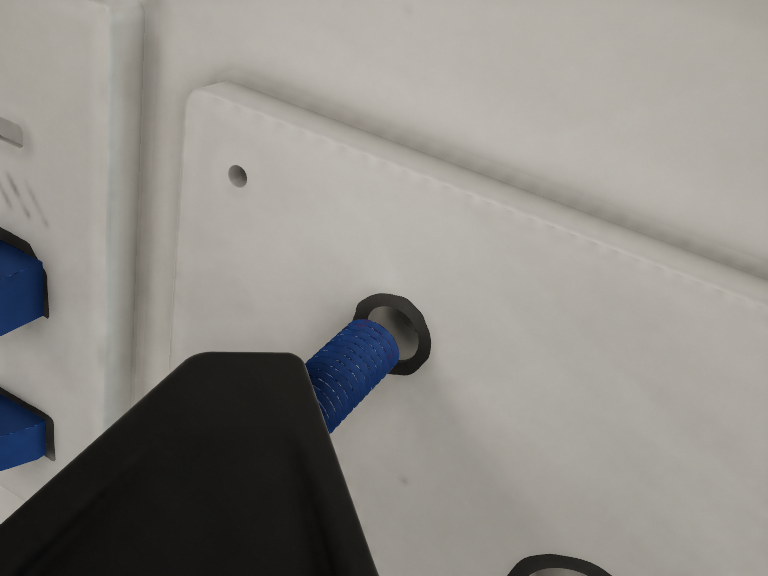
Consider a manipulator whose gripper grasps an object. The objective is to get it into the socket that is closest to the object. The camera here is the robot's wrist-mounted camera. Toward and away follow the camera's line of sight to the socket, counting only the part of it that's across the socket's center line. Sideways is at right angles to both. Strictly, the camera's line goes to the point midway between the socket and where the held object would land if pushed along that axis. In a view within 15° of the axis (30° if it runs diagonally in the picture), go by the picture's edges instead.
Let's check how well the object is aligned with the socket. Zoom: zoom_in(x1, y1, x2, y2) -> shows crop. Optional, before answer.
zoom_in(260, 210, 460, 410)
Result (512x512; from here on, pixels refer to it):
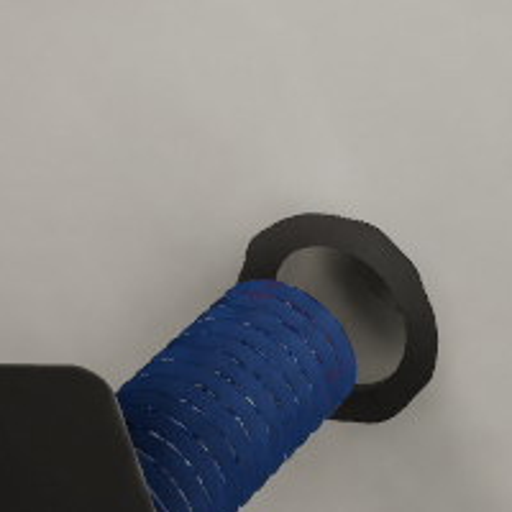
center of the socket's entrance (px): (334, 319)
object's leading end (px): (287, 345)
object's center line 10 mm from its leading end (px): (173, 453)
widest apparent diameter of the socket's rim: 159 px
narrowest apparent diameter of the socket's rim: 124 px
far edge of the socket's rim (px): (288, 360)
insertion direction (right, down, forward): [0.47, -0.37, 0.80]
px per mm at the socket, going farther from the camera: 14.1
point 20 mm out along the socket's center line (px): (138, 492)
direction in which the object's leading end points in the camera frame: [0.52, -0.45, 0.72]
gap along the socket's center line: 9.9 mm
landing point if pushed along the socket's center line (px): (375, 268)

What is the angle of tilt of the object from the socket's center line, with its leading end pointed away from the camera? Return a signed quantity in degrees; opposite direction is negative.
-7.4

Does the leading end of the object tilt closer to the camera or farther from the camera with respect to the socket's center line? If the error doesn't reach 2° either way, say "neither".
closer

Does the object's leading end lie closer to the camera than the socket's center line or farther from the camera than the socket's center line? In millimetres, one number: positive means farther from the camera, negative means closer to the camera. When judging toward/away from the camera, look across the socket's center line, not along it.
-4.5

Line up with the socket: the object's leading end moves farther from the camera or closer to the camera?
farther

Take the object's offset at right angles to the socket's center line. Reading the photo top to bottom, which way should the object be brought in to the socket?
Toward the bottom

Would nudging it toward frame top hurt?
Yes
